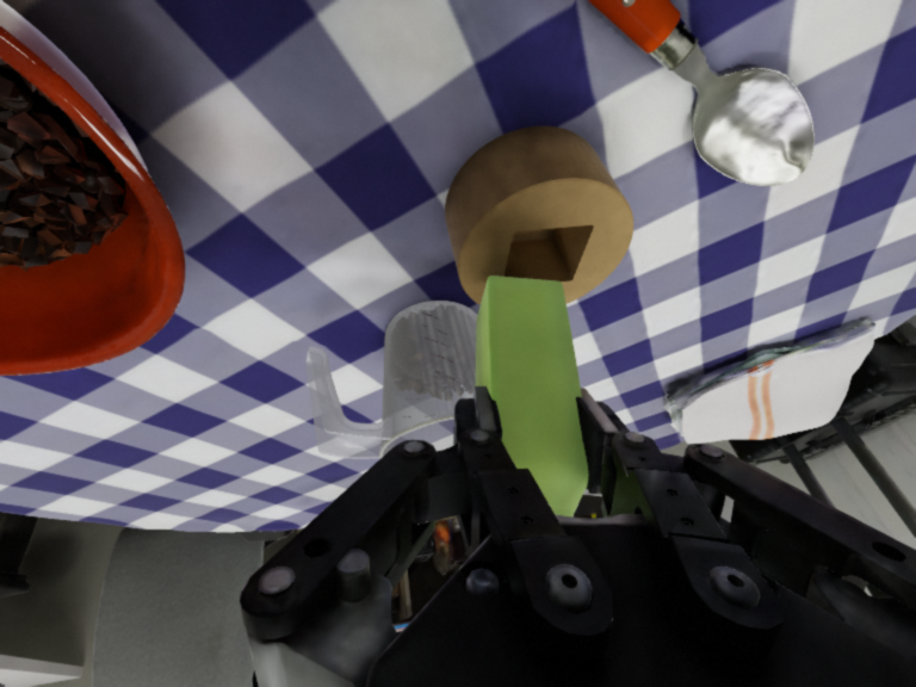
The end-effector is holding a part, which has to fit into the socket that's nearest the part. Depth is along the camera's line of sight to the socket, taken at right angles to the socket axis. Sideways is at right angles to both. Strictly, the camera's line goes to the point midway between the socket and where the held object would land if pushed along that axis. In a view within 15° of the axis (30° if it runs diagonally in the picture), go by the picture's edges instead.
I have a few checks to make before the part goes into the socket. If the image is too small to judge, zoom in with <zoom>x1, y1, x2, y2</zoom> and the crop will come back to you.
<zoom>330, 190, 660, 520</zoom>
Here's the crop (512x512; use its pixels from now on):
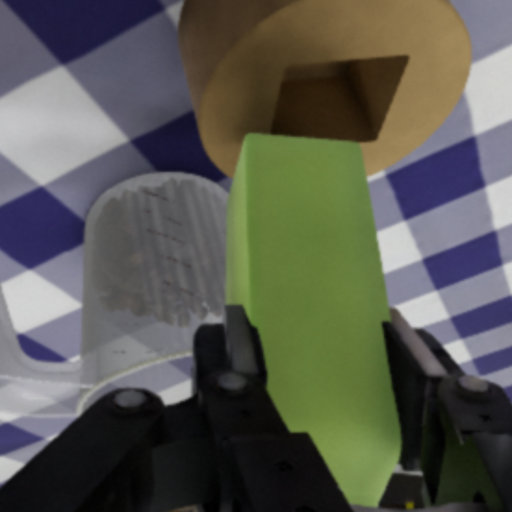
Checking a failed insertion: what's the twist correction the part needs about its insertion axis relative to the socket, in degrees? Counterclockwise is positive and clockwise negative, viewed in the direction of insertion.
5°
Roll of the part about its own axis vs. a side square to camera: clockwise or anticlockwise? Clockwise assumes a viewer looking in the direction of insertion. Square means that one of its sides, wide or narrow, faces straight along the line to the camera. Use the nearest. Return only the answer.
clockwise
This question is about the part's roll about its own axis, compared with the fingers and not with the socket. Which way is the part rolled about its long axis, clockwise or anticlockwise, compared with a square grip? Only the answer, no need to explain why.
clockwise
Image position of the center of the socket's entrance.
(334, 105)
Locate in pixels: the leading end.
(290, 168)
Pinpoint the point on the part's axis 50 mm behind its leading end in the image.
(304, 325)
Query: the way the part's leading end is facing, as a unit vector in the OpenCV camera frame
[0.00, -0.83, 0.56]
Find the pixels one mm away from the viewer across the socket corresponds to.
2.2
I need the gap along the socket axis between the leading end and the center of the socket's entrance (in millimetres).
19.2 mm
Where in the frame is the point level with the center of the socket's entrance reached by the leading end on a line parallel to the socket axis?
(274, 121)
